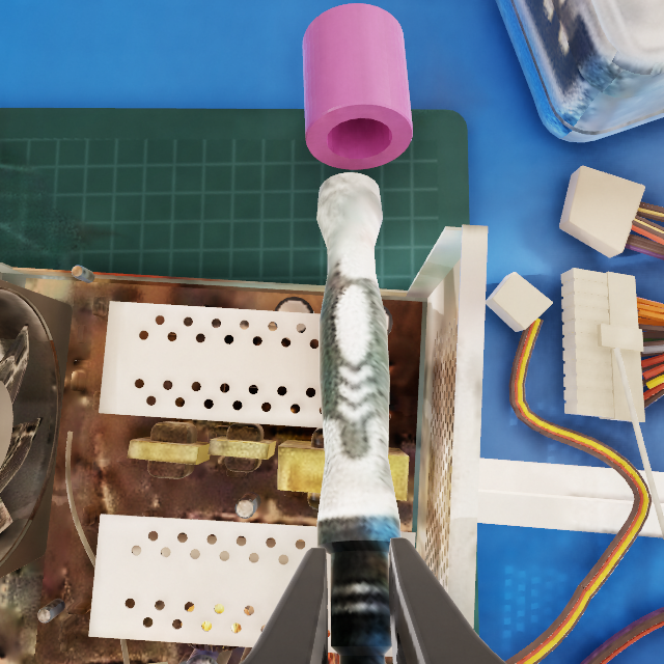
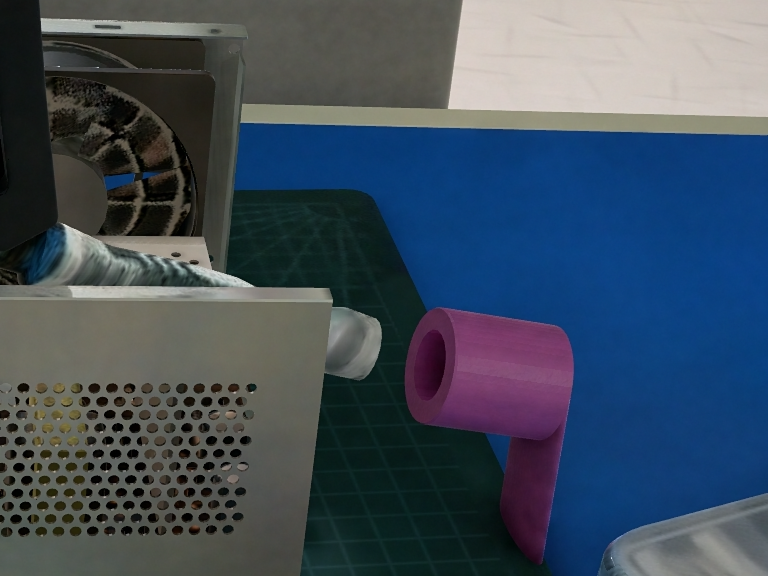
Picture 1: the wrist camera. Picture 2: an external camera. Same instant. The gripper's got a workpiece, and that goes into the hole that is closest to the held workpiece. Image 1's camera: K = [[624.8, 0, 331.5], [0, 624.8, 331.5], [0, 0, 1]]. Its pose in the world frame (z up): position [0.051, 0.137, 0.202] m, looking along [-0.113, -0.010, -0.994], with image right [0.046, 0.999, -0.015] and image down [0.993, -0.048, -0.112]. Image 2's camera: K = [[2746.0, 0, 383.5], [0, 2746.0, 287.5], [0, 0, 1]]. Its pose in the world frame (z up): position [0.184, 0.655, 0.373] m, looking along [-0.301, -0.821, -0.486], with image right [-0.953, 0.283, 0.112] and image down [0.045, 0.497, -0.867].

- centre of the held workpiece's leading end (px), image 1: [349, 190]
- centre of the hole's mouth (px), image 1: [359, 139]
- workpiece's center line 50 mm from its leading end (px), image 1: [353, 378]
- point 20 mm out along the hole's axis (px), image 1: [363, 208]
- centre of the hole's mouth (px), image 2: [429, 365]
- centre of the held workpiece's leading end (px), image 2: [367, 349]
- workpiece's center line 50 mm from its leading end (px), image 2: [172, 293]
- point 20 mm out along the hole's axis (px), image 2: [351, 353]
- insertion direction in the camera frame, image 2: [0.91, 0.14, 0.40]
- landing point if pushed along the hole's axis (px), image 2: [425, 358]
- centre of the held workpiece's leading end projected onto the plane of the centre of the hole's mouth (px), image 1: [346, 140]
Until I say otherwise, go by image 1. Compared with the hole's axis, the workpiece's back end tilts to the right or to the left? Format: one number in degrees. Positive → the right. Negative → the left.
-1
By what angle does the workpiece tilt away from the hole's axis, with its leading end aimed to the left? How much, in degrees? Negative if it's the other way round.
-1
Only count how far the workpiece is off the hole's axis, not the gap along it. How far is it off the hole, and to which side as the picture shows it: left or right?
3.4 mm to the left
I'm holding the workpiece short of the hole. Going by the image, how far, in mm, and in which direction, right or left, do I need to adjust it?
3.4 mm, right
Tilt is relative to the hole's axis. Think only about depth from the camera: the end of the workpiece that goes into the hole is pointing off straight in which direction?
Away from the camera
